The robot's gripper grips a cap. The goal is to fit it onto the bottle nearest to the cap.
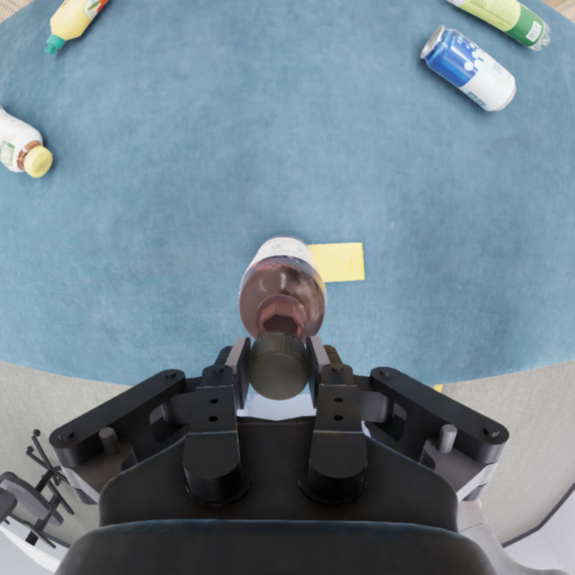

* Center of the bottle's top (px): (280, 333)
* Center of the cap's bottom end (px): (278, 355)
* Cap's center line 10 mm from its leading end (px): (278, 366)
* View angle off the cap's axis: 34°
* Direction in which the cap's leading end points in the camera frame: [-0.02, -0.35, 0.94]
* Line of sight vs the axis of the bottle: 25°
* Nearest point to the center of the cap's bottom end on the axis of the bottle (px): (280, 337)
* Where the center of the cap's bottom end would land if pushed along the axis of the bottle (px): (278, 351)
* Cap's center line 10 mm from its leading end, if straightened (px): (278, 365)
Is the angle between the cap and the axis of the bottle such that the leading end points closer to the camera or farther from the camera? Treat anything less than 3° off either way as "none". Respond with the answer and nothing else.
Closer
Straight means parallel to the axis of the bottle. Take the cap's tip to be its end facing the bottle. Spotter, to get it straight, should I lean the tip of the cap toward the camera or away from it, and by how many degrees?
Away from the camera, 4°
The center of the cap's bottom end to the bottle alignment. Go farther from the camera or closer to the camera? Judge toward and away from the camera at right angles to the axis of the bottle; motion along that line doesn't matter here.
Closer
